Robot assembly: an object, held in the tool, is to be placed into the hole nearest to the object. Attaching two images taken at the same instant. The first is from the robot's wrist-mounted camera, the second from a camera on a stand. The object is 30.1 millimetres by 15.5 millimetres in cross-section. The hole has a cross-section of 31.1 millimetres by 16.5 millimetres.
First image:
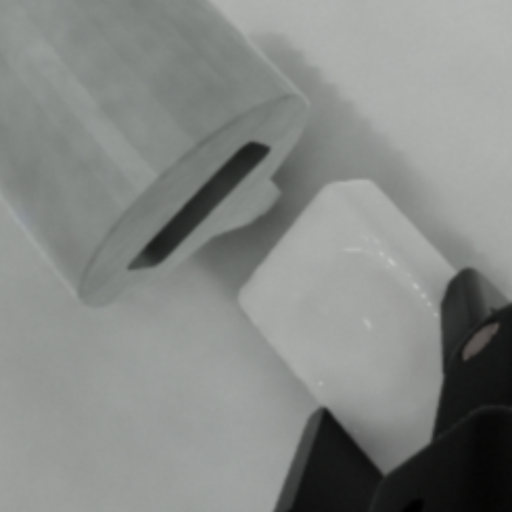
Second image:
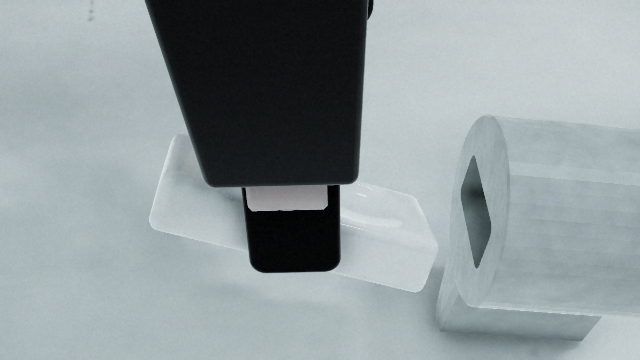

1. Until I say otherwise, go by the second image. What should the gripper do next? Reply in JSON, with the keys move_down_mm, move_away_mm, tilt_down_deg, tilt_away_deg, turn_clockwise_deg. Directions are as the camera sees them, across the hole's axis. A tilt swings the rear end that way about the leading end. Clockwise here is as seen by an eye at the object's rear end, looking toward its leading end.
{"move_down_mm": -10.4, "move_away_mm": 1.3, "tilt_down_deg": 10, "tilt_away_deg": 9, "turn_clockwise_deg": 19}

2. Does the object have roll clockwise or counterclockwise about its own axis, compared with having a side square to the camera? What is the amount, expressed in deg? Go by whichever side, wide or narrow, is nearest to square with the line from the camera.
Clockwise, 25 deg

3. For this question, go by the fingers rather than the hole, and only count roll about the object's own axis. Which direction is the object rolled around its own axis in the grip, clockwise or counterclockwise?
Counterclockwise
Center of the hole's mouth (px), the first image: [199, 207]
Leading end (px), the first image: [297, 235]
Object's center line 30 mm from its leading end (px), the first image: [410, 365]
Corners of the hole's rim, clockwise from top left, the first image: [249, 138], [273, 148], [159, 265], [120, 272]
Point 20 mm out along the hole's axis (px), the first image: [278, 294]
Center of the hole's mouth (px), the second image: [474, 209]
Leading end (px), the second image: [420, 243]
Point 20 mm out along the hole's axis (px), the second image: [402, 203]
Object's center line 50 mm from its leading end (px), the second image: [240, 197]
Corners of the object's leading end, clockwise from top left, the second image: [419, 196], [444, 248], [422, 296], [400, 240]
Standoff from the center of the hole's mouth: 14 mm
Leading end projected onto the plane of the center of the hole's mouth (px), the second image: [473, 248]
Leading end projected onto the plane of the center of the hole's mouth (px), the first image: [243, 176]
